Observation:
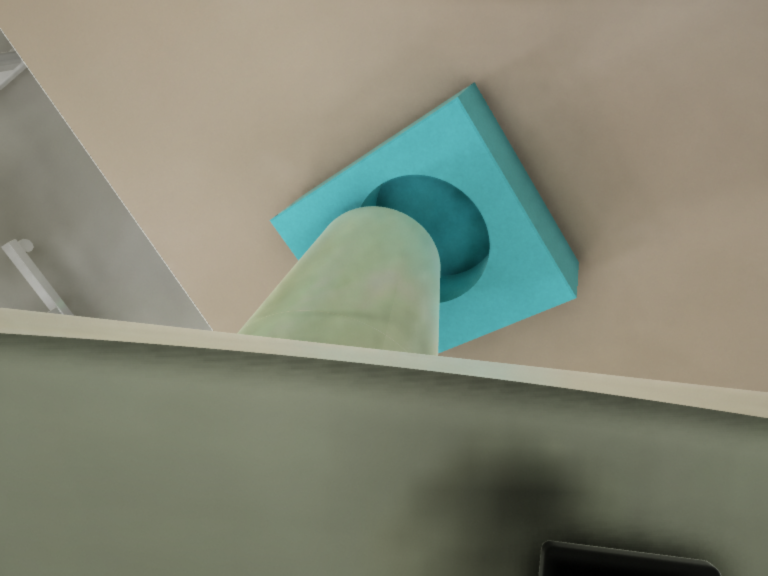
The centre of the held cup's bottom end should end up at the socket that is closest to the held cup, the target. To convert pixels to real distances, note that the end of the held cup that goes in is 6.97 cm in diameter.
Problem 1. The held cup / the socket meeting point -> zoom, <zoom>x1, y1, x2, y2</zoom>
<zoom>220, 70, 540, 390</zoom>
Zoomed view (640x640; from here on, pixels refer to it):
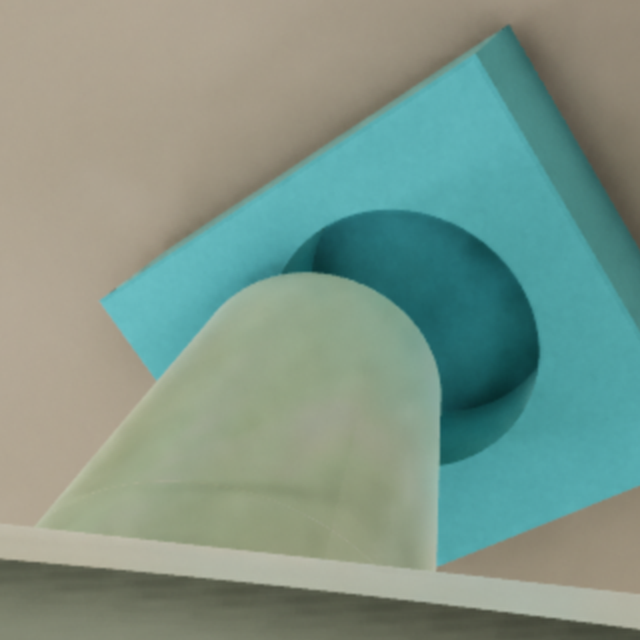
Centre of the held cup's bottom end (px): [316, 386]
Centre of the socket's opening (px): [399, 345]
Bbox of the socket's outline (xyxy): [270, 209, 539, 467]
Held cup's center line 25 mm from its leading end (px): [298, 433]
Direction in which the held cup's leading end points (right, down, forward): [0.17, -0.50, 0.85]
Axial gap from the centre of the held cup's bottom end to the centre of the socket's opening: 11.6 mm
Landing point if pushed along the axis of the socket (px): [330, 367]

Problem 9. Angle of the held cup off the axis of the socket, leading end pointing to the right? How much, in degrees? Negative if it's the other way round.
-8

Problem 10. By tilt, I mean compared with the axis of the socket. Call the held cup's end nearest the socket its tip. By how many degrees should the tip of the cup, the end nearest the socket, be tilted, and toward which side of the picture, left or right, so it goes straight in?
8° to the right

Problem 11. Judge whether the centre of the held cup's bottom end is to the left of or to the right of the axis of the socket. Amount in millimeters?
18.9 mm left

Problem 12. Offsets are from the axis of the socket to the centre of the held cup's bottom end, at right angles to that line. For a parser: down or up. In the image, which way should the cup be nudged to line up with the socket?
up

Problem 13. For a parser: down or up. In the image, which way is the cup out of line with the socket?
down

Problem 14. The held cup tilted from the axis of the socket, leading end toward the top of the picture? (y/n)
Yes
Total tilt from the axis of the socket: 9 degrees
